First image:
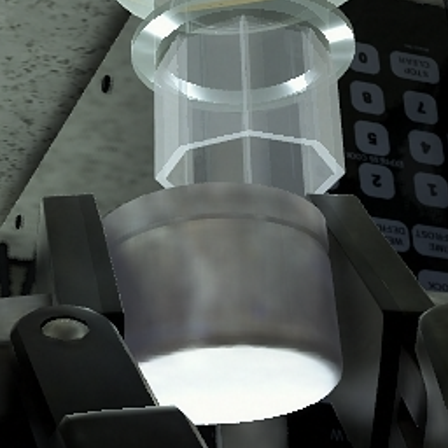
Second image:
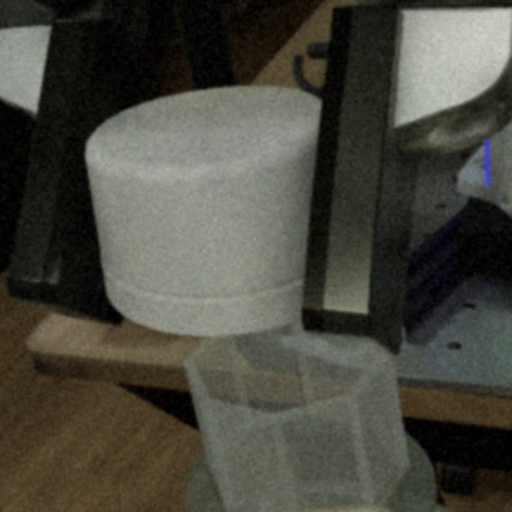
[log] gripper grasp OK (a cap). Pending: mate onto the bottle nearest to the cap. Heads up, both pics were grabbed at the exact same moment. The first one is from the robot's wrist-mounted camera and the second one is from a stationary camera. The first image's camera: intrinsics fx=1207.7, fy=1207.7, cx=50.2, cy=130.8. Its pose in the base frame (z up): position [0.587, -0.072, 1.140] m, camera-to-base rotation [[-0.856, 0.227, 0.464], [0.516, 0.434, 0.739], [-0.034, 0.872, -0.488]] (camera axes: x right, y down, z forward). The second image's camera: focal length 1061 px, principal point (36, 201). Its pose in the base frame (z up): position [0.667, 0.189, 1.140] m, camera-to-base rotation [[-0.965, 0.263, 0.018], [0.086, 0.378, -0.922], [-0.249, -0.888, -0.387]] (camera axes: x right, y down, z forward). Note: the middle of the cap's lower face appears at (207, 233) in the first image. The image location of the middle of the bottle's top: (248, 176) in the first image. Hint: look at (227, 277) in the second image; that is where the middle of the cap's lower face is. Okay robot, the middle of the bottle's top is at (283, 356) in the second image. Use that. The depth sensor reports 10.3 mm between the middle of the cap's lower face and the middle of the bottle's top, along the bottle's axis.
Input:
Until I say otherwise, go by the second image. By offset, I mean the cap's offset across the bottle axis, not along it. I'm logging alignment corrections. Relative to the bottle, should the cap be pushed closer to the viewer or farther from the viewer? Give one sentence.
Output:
It should be pushed closer to the viewer.
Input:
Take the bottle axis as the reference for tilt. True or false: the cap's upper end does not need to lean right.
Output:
true
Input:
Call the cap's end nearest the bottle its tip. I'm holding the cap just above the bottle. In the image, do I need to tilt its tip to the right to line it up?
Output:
Yes
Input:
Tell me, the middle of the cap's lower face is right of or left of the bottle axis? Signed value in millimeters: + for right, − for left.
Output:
-5.1
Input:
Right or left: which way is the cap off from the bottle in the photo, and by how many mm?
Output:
Left, 5.1 mm
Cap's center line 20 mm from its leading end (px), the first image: (220, 375)
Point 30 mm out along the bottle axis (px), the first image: (259, 381)
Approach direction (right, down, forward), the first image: [0.03, -0.87, 0.49]
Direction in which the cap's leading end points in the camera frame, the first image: [-0.02, -0.87, 0.50]
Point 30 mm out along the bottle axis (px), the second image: (243, 146)
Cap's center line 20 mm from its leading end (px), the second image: (206, 136)
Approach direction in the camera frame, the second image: [0.25, 0.89, 0.39]
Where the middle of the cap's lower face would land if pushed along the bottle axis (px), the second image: (241, 343)
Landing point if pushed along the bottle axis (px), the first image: (205, 166)
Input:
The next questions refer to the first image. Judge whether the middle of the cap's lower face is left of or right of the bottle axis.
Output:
Left
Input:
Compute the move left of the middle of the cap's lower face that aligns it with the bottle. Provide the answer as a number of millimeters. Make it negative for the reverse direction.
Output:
-6.0
